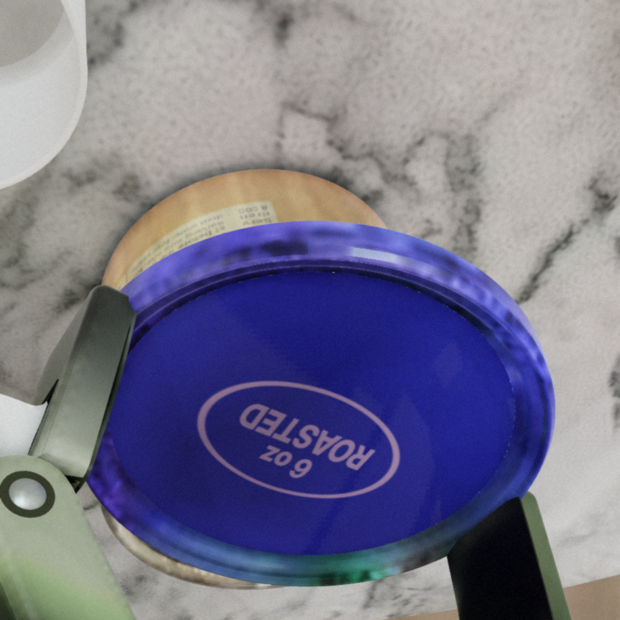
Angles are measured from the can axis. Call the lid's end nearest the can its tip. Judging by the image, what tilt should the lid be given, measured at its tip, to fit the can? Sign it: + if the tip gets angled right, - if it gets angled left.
-12°
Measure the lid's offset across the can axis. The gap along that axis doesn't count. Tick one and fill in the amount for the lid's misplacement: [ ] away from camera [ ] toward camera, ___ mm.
Toward camera, 25.8 mm
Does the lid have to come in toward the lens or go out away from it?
out
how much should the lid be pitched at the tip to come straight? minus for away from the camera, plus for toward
+2°
